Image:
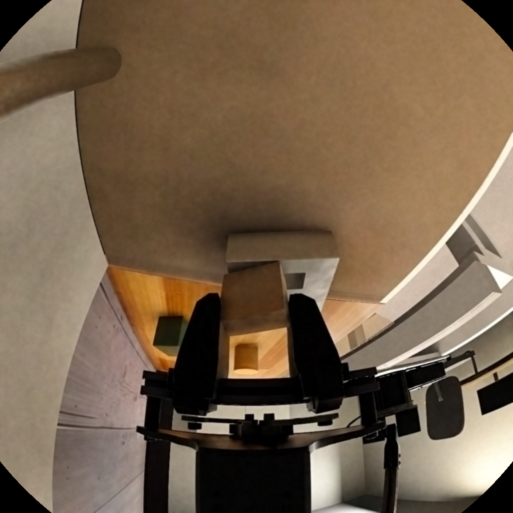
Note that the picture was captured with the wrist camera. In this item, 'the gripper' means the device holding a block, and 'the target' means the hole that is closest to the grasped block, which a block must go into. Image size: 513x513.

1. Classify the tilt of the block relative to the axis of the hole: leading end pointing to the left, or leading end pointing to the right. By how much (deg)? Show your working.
Leading end at (254, 277)
20 mm back along its center line: (254, 308)
If it were straight, that would be at (254, 311)
The difference has a component of 0.2 px to the right
At about 2.18 px/mm, that's 0.2 / 2.18 = 0.1 mm
Its tail end leans asin(0.1 / 20) = 0° that way
Final answer: 0 deg
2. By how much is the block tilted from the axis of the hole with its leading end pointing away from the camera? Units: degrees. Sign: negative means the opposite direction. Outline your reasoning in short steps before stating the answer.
If it were straight, the block would be seen about 52° from end-on
It's seen about 45° from end-on
Its tail end leans 52 - 45 = 7° nearer to the camera, so its leading end points further from the camera
Final answer: 7
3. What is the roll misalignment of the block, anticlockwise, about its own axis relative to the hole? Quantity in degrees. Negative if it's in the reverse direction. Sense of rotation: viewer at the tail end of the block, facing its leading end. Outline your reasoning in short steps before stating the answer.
Across its leading end, its midline runs from (228, 283) to (282, 270)
Matched to the hole, that would run from (226, 278) to (283, 276)
So it's rolled about 15° anticlockwise
Final answer: 15
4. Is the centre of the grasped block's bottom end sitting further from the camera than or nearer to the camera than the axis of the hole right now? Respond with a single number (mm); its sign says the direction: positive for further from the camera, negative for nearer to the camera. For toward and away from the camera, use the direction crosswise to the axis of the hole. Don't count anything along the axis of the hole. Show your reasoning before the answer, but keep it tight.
Leading end at (254, 277), hole at (276, 282)
Gap along the axis ≈ 1.8 mm
Pushed straight in, it lands at (254, 274)
Its miss has a component of 8.7 px nearer to the camera
Scale that way ≈ 1.13 px/mm
Offset = 8.7 / 1.13 = 7.7 mm
Final answer: -7.7
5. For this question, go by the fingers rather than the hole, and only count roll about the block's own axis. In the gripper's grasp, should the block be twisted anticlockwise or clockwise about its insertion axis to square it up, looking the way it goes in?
Clockwise
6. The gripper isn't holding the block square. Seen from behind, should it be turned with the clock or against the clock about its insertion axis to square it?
It should be turned with the clock.
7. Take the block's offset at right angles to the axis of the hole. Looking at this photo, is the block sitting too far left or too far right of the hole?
It's sitting too far left.
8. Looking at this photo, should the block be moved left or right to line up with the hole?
It should be moved right.
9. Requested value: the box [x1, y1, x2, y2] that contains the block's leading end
[223, 260, 285, 291]
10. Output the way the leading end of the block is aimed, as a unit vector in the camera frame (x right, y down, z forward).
[0.00, -0.64, 0.77]
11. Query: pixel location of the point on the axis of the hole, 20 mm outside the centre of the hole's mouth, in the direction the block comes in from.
(279, 314)
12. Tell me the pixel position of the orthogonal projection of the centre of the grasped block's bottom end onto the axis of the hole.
(277, 285)
